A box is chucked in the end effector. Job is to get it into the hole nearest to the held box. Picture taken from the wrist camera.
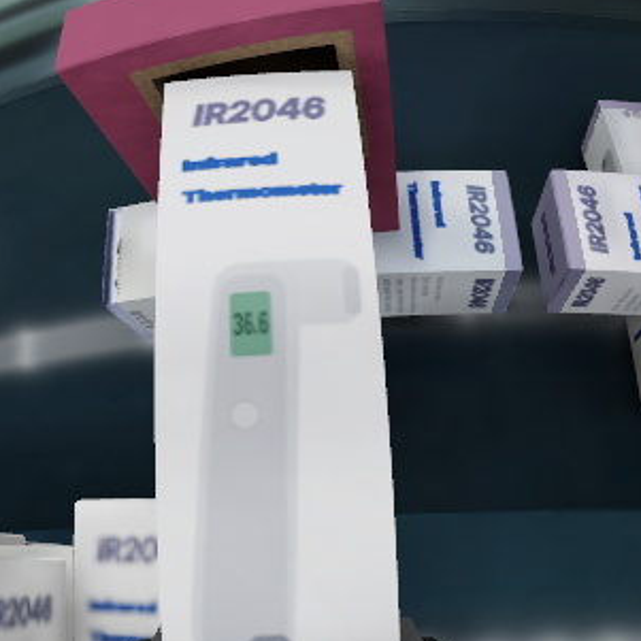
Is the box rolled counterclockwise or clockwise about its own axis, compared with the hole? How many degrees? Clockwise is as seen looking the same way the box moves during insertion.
9° clockwise
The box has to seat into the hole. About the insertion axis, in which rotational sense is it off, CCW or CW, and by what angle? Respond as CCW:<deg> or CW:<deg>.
CW:9
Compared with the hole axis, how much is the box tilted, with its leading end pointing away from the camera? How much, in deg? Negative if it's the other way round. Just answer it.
0
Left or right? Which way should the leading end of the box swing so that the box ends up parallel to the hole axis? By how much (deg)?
1° left
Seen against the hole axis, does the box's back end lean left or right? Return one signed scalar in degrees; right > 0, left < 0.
-1
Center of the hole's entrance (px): [261, 114]
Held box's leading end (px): [262, 126]
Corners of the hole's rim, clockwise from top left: [151, 79], [334, 43], [353, 150], [205, 173]
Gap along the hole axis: 3.4 mm
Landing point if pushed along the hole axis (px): [262, 118]
